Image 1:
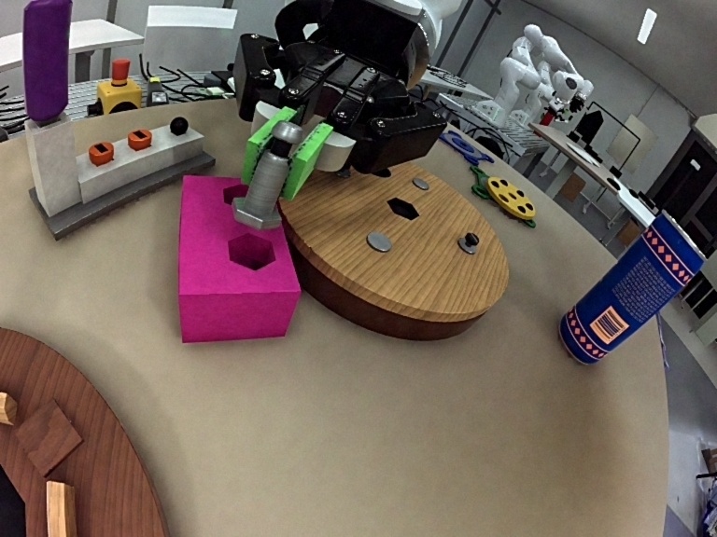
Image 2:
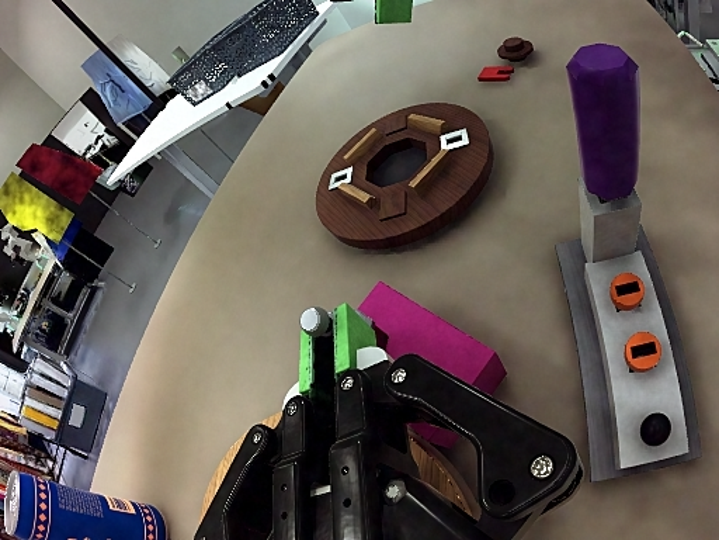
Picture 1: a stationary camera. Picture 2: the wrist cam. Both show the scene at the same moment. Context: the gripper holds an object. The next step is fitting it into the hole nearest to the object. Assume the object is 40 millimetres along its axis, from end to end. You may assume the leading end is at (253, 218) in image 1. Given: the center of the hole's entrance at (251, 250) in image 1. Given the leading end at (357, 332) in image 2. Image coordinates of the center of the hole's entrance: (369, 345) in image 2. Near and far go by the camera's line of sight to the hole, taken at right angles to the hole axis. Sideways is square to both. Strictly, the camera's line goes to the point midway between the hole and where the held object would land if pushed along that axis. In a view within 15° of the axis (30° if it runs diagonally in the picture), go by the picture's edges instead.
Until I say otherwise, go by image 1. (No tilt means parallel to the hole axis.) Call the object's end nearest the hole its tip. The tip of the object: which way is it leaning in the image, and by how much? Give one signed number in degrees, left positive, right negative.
7°
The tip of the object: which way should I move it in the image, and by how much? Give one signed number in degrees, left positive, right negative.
-7°
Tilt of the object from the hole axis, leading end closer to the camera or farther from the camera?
Closer
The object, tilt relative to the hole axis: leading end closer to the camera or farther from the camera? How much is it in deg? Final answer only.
Closer, 14 degrees
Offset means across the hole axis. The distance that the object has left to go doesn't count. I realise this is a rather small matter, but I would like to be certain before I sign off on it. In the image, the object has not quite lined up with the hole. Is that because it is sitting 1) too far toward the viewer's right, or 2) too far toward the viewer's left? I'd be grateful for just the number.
2
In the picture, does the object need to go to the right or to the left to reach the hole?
It needs to go to the right.
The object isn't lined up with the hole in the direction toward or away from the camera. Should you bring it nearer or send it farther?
Nearer
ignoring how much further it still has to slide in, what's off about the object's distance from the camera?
it's too far
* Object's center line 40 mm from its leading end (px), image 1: (291, 124)
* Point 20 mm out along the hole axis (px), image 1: (259, 214)
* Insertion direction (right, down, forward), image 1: [-0.36, 0.67, 0.65]
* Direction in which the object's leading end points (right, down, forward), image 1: [-0.43, 0.80, 0.42]
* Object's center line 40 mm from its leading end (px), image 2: (309, 320)
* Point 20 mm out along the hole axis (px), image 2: (349, 330)
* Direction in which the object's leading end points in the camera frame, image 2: [0.46, 0.27, 0.85]
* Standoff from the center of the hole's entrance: 16.4 mm
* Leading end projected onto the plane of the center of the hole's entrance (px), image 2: (373, 345)
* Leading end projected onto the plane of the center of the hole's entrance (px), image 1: (248, 247)
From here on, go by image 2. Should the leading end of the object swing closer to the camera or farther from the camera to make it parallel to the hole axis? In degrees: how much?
Closer, 12 degrees
